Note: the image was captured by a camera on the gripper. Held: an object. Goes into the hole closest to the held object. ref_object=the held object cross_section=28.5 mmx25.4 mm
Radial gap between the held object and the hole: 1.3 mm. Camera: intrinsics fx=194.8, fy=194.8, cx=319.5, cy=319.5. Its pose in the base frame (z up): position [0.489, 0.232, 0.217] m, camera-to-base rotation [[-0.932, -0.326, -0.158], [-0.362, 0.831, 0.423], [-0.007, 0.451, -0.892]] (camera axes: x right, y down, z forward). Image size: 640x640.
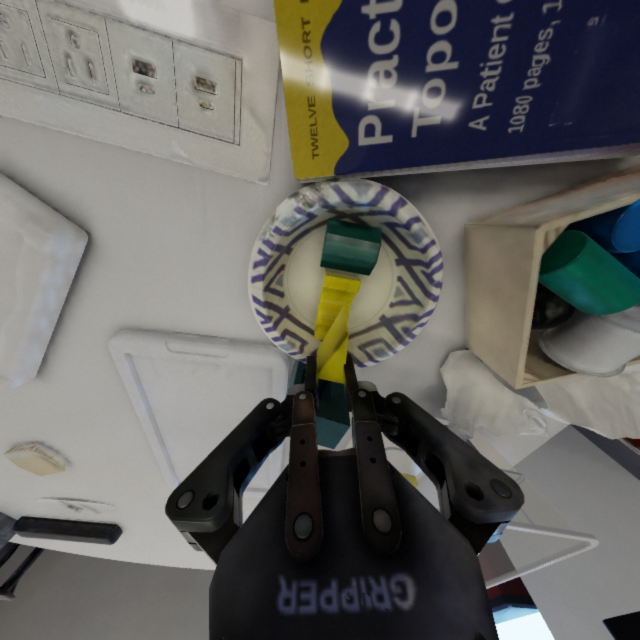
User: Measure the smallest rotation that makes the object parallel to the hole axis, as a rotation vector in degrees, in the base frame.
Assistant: [16, 0, 0]

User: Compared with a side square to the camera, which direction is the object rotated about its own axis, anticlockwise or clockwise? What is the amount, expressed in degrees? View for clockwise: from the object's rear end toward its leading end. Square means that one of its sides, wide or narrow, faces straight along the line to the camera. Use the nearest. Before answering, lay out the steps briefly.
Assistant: Across its leading end, its midline runs from [316, 363] to [342, 369]
Square to the camera, that would run from [318, 357] to [341, 375]
So it's rolled about 31° anticlockwise
Final answer: 31 degrees anticlockwise

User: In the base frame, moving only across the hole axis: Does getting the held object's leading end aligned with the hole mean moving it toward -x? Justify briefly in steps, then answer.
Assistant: Move to the right ≈ -2.9 mm, along [-0.94, 0.00, 0.33]
Move further from the camera ≈ -8.0 mm, along [-0.33, 0.00, -0.94]
x: -2.9 × -0.94 + -8.0 × -0.33 = 5.4 mm
Final answer: No

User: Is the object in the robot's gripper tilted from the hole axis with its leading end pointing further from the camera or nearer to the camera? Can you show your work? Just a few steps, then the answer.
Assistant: If it were straight, the object would be seen about 54° from end-on
It's seen about 40° from end-on
Its rear end leans 54 - 40 = 14° nearer to the camera, so its leading end points further from the camera
Final answer: Further

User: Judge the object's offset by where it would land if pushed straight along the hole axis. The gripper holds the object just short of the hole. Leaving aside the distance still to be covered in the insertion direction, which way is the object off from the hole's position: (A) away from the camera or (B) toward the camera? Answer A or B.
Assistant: A

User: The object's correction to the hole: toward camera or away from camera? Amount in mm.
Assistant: Toward camera, 8.0 mm.

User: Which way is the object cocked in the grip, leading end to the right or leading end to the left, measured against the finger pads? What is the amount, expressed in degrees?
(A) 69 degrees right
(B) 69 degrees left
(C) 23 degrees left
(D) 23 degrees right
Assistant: C

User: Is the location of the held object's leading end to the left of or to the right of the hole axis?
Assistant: Right

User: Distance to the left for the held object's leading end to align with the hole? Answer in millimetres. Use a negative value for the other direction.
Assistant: 2.9

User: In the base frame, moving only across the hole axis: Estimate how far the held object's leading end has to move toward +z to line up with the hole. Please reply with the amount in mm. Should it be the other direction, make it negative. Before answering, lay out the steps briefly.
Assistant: Move to the right ≈ -2.9 mm, along [-0.94, 0.00, 0.33]
Move further from the camera ≈ -8.0 mm, along [-0.33, 0.00, -0.94]
z: -2.9 × 0.33 + -8.0 × -0.94 = 6.6 mm
Final answer: 6.6

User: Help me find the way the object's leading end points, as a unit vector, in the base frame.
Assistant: [0.00, 0.96, -0.27]

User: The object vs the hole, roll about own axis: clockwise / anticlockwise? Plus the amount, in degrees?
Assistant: 7 degrees anticlockwise

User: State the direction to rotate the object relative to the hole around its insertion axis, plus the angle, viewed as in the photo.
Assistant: clockwise, 7°
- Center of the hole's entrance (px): [316, 384]
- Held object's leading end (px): [329, 366]
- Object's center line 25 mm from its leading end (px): [341, 350]
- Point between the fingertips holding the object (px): [329, 366]
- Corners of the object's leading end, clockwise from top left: [316, 350], [341, 356], [343, 384], [315, 378]
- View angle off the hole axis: 48 degrees
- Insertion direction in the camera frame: [-0.36, 0.83, 0.42]
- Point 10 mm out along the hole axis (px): [320, 376]
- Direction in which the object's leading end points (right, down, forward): [-0.35, 0.68, 0.65]
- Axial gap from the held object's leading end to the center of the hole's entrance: 18.3 mm
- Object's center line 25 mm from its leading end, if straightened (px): [341, 344]
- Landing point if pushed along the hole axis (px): [321, 381]
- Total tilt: 16 degrees
